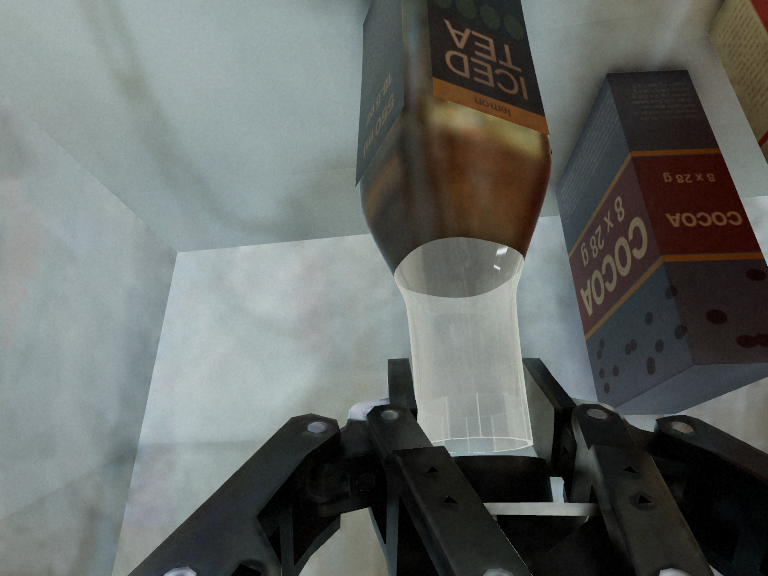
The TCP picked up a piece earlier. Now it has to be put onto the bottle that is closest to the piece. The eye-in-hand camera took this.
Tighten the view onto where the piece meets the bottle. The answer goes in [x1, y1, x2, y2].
[380, 340, 600, 560]
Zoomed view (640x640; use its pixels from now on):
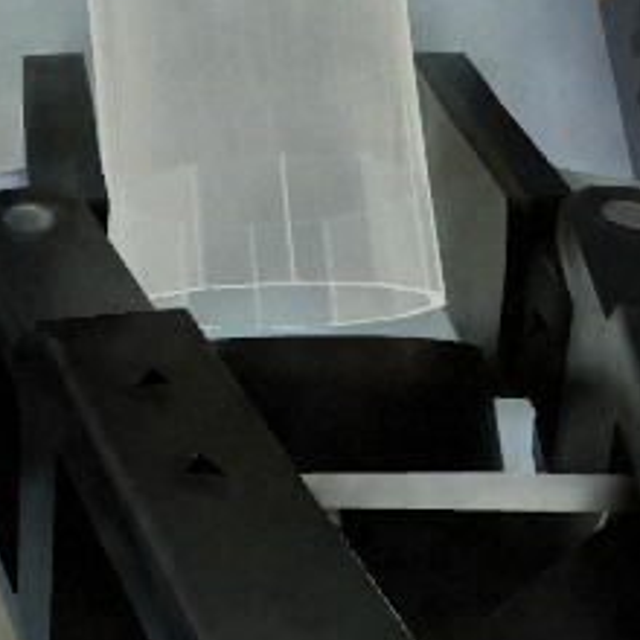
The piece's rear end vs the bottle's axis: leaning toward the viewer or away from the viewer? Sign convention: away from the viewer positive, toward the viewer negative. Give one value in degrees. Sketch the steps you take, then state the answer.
If it were straight, the piece would be seen about 85° from end-on
It's seen about 85° from end-on
Its rear end leans 85 - 85 = 0°
=> 0
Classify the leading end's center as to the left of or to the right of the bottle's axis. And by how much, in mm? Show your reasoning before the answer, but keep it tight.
Leading end at (279, 356), bottle at (274, 308)
Gap along the axis ≈ 4.9 mm
Pushed straight on, it lands at (275, 306)
Its miss has a component of 1.0 px to the right
Scale that way ≈ 9.66 px/mm
Offset = 1.0 / 9.66 = 0.1 mm
=> 0.1 mm right
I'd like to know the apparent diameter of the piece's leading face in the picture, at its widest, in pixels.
401
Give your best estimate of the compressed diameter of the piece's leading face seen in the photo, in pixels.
38
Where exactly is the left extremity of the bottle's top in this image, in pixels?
(107, 314)
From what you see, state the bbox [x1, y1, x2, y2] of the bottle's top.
[106, 283, 446, 329]
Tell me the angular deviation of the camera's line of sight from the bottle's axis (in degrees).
83
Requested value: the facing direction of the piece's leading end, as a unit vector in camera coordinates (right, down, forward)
[-0.01, -0.91, 0.43]
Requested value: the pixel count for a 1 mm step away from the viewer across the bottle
1.2
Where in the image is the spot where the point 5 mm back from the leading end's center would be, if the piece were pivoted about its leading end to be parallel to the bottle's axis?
(284, 409)
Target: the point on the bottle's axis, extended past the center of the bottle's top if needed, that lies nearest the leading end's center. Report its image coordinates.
(278, 358)
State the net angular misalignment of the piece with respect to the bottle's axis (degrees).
1
